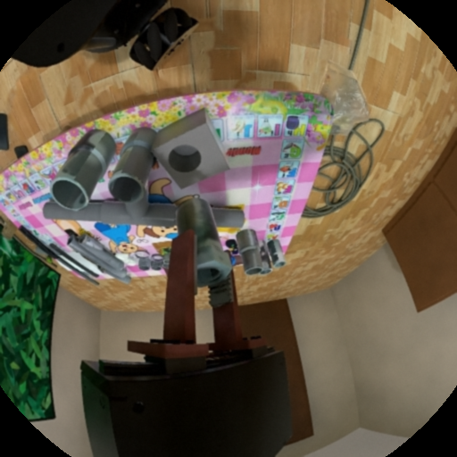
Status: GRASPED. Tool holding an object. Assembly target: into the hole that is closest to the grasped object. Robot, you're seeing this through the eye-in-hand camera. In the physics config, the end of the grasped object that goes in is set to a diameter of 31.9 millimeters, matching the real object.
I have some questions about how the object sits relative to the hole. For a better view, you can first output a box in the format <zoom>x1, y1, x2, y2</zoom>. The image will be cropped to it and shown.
<zoom>80, 90, 290, 300</zoom>
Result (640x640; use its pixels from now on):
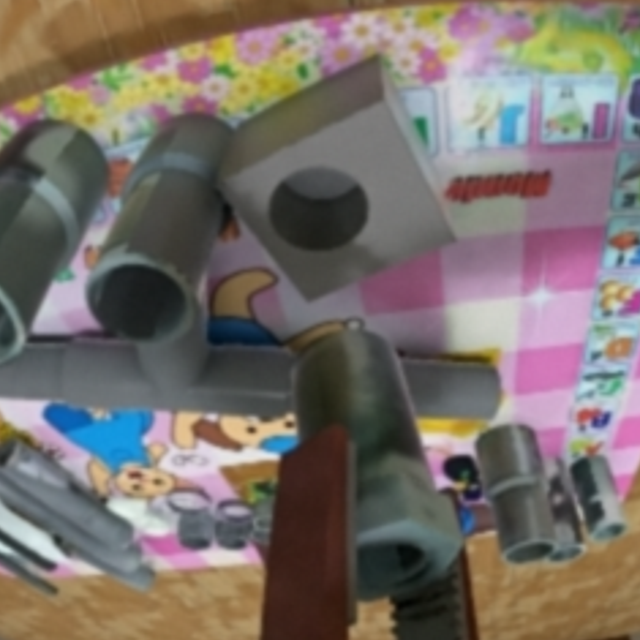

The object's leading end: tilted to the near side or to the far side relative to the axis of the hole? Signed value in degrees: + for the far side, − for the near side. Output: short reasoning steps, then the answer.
If it were straight, the object would be seen about 48° from end-on
It's seen about 43° from end-on
Its tail end leans 48 - 43 = 5° to the near side, so its leading end points to the far side
Answer: 5

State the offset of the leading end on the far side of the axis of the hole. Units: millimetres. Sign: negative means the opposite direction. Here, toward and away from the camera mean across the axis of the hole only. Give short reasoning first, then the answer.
Leading end at (345,372), hole at (318,211)
Gap along the axis ≈ 59.3 mm
Pushed straight in, it lands at (343,250)
Its miss has a component of 39.2 px to the far side
Scale that way ≈ 2.31 px/mm
Offset = 39.2 / 2.31 = 17.0 mm
Answer: 17.0

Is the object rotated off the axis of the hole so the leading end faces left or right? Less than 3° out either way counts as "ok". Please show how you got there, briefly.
Leading end at (345,372)
50 mm back along its center line: (374,514)
If it were straight, that would be at (352,527)
The difference has a component of 21.0 px right
At about 4.17 px/mm, that's 21.0 / 4.17 = 5.0 mm
Its tail end leans asin(5.0 / 50) = 6° that way, so its leading end points left
Answer: Left

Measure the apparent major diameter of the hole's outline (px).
101

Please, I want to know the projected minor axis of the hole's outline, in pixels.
83

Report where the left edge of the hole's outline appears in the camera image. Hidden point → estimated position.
(268,211)

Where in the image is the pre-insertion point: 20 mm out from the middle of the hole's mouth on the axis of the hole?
(316,244)

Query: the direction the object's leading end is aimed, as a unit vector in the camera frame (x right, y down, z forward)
[-0.25, -0.73, 0.64]
